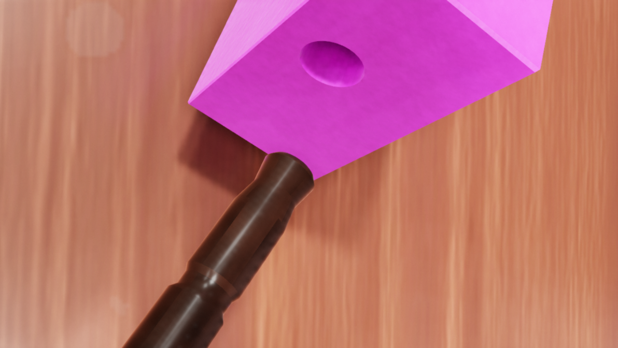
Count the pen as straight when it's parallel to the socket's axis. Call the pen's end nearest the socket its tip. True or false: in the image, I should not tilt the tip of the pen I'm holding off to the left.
False

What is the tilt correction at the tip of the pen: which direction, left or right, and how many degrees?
Left, 13°

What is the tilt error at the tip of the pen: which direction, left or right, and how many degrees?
Right, 13°

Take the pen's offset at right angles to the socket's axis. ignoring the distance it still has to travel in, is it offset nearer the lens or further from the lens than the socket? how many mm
further from the lens, 1.8 mm

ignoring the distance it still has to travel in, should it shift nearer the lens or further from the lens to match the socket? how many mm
nearer the lens, 1.8 mm
